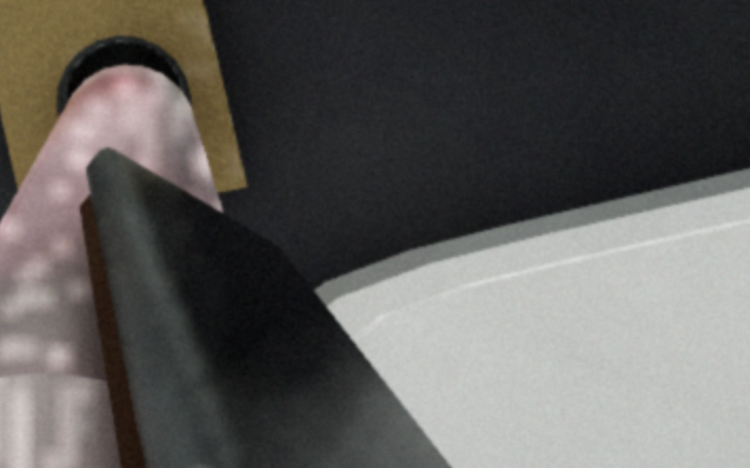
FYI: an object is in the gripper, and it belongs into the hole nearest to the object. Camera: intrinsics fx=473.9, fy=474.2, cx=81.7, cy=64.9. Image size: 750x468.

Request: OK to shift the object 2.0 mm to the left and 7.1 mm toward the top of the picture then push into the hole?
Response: Not yet. Swing the object's tail end 10.8° toward the top of the picture, pivoting on its leading end. Then make that move, and slide it straight in.
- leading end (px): (128, 128)
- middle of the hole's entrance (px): (122, 103)
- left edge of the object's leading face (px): (63, 127)
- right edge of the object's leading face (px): (195, 130)
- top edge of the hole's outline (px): (122, 40)
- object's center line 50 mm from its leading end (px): (119, 207)
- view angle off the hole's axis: 5.6°
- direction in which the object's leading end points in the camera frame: [0.13, -0.20, 0.97]
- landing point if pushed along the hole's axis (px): (128, 124)
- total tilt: 10.9°
